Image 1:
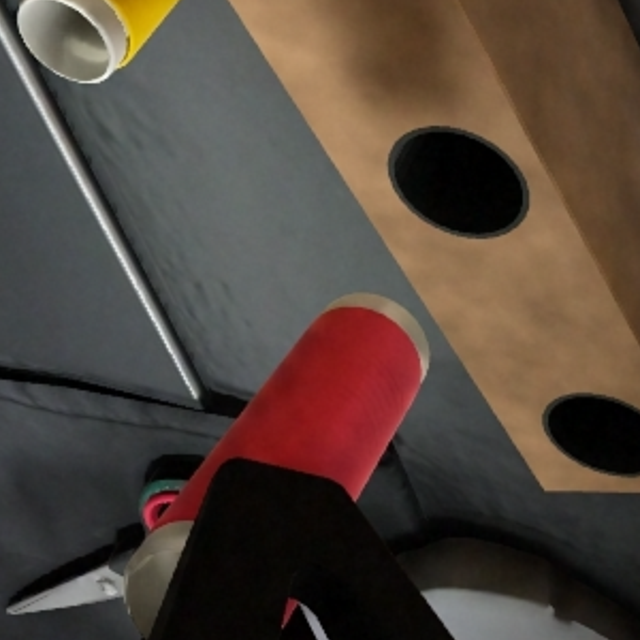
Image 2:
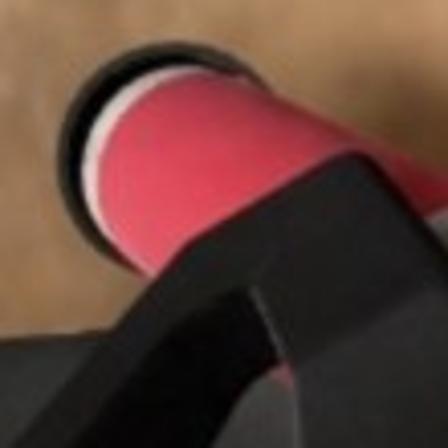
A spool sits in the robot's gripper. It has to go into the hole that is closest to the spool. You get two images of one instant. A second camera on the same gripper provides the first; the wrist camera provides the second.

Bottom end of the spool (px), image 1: (372, 345)
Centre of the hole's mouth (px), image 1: (457, 184)
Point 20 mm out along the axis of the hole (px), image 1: (413, 273)
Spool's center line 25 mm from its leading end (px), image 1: (308, 442)
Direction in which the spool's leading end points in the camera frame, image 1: [0.32, -0.39, 0.86]
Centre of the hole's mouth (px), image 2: (175, 160)
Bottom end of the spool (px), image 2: (179, 165)
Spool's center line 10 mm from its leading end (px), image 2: (220, 191)
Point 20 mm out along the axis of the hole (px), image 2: (175, 166)
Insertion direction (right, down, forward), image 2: [-0.05, 0.10, 0.99]
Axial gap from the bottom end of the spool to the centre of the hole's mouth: 34.7 mm
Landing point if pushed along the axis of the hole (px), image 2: (179, 155)
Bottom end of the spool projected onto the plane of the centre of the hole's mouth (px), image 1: (453, 182)
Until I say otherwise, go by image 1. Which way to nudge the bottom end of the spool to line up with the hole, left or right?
Right
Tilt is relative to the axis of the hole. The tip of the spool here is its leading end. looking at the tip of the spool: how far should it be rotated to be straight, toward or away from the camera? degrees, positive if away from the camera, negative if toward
-21°
